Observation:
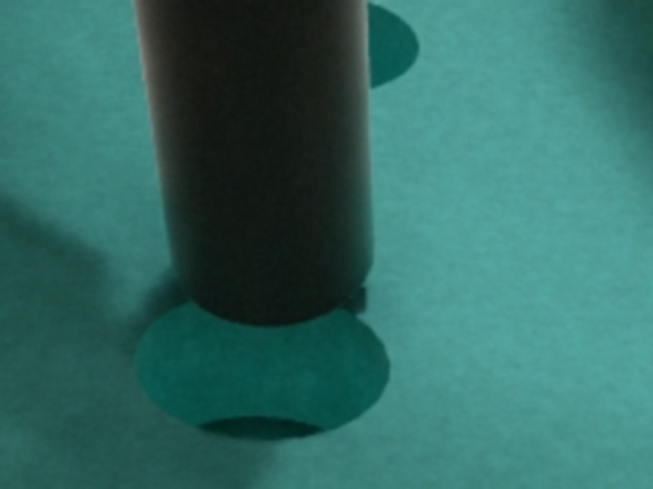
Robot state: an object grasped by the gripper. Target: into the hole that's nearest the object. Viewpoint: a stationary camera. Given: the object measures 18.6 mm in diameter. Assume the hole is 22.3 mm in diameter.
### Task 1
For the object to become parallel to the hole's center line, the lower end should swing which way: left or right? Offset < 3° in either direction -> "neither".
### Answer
Left

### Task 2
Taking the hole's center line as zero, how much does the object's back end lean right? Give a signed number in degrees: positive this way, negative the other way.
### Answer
-5

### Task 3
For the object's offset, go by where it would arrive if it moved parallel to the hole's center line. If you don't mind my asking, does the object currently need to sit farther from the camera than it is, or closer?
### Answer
closer

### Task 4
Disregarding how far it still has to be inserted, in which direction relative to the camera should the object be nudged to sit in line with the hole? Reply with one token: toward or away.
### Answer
toward

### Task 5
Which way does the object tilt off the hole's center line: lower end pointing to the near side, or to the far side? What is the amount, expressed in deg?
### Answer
Far side, 14°

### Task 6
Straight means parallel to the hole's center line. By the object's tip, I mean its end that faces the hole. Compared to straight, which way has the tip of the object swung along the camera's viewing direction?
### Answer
Away from the camera

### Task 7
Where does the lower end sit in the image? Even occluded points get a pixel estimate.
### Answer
[272, 251]

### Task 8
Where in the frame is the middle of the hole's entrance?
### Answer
[262, 362]

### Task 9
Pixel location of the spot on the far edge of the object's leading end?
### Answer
[272, 177]

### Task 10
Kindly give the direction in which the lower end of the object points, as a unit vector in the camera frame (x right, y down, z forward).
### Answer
[0.01, 0.55, 0.83]

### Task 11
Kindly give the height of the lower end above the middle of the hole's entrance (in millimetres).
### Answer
2.7 mm

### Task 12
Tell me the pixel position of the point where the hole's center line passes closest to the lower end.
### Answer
[263, 337]

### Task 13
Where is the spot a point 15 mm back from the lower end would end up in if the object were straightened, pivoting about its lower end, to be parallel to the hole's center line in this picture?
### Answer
[276, 104]

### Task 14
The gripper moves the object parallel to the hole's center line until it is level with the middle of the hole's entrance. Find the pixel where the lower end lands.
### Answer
[272, 276]
